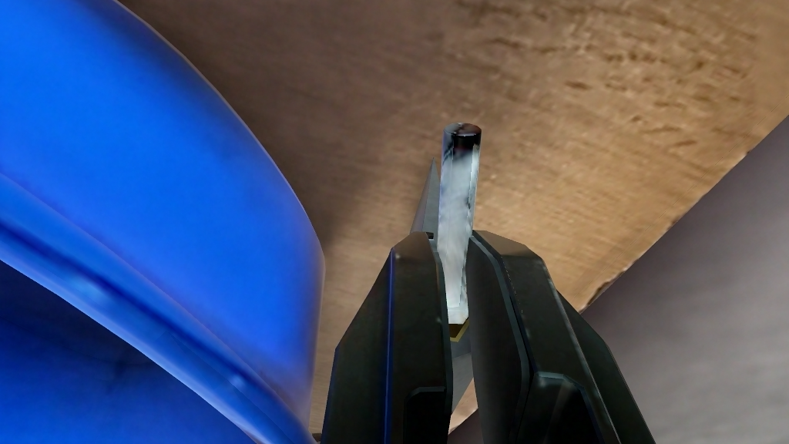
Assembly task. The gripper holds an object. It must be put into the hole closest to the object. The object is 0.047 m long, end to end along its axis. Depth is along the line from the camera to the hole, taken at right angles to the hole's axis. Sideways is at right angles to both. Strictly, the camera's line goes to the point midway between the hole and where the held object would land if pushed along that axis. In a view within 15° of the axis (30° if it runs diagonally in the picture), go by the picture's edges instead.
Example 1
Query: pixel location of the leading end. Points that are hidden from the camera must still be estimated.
x=449, y=310
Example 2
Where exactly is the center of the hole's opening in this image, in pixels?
x=438, y=312
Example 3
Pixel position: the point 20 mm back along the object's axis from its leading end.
x=454, y=242
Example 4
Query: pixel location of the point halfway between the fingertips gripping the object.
x=452, y=239
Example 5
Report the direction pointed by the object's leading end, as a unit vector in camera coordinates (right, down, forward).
[0.00, 0.86, 0.52]
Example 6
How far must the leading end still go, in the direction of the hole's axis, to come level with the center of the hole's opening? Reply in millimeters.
2 mm
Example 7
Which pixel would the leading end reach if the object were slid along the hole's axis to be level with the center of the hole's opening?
x=447, y=314
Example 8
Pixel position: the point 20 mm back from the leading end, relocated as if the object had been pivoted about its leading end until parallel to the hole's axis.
x=474, y=253
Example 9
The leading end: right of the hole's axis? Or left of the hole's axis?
right
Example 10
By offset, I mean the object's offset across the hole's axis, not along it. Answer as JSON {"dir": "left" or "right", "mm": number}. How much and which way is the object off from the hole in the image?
{"dir": "right", "mm": 2}
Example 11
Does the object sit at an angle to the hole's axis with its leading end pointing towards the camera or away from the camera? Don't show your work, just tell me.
towards
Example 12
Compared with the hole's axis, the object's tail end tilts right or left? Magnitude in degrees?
15 degrees left
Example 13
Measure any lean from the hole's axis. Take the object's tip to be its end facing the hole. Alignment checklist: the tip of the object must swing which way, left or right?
left
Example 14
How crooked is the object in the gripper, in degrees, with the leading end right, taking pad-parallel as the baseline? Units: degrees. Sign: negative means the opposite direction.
+1
